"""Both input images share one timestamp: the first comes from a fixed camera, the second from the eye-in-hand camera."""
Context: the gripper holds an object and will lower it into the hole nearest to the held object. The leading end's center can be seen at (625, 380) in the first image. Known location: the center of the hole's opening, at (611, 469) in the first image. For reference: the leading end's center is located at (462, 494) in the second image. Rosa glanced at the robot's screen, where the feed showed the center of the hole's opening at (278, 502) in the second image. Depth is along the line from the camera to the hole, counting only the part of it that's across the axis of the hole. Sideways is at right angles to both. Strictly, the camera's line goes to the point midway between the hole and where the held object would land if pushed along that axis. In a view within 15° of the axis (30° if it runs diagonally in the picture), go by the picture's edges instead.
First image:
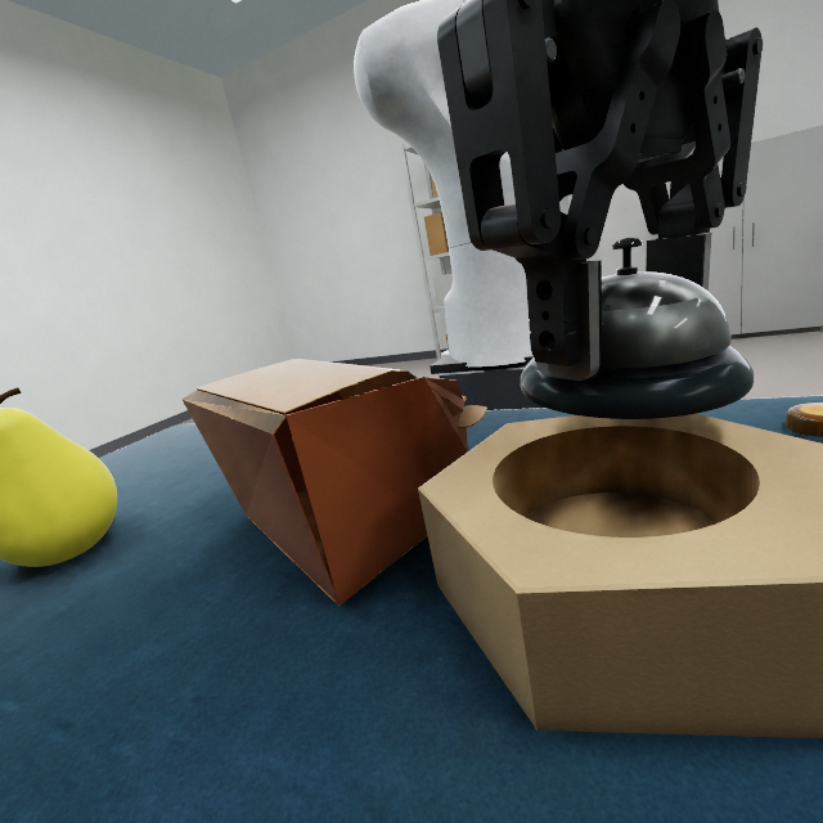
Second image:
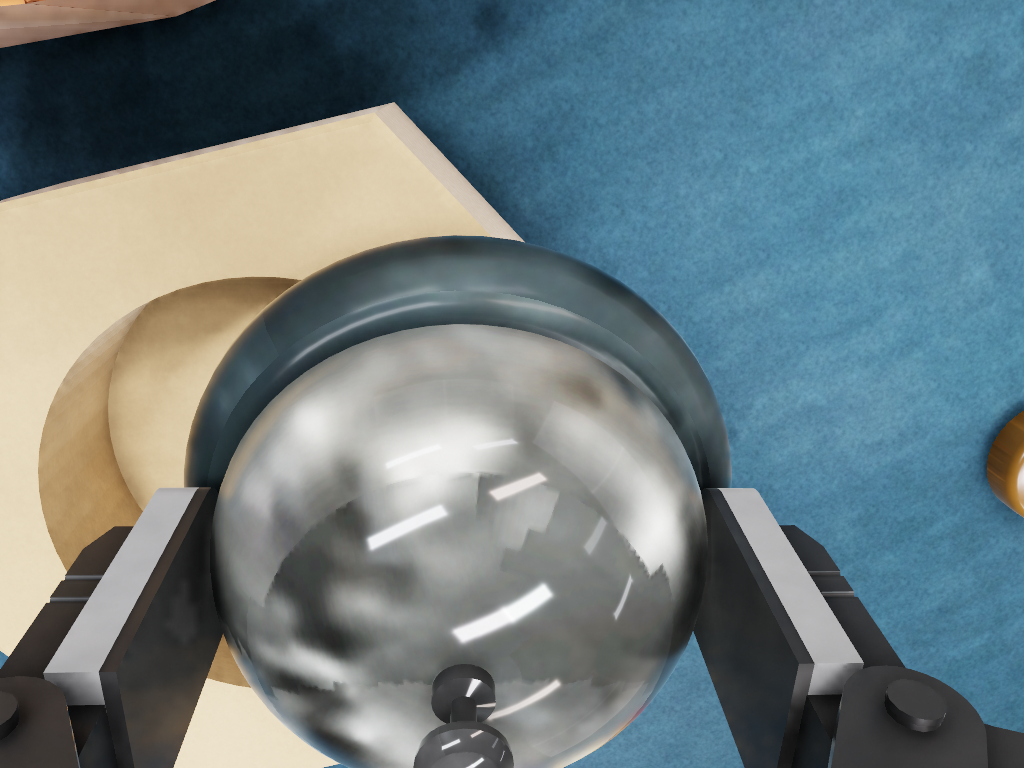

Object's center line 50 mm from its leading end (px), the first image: (627, 248)
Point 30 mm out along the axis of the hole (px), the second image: (238, 598)
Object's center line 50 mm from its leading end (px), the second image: (464, 753)
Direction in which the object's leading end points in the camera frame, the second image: [-0.06, -0.41, 0.91]
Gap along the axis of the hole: 22.1 mm
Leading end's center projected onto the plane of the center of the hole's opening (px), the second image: (462, 437)
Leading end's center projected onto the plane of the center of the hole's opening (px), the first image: (628, 431)
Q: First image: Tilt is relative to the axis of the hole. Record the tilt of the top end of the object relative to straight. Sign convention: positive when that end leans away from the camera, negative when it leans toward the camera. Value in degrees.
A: -2°
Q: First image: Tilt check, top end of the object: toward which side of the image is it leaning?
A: Right
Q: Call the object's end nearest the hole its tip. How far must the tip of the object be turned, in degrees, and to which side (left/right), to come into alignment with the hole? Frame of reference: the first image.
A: 3 degrees, right
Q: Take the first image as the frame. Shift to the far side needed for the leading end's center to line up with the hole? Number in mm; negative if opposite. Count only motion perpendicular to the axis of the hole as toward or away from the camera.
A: -34.8
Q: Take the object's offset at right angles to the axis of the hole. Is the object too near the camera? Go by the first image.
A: No
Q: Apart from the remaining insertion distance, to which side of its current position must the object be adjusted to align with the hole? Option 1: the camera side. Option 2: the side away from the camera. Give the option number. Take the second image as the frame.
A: 2
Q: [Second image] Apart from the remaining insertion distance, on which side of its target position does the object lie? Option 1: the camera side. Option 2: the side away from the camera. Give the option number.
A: 1
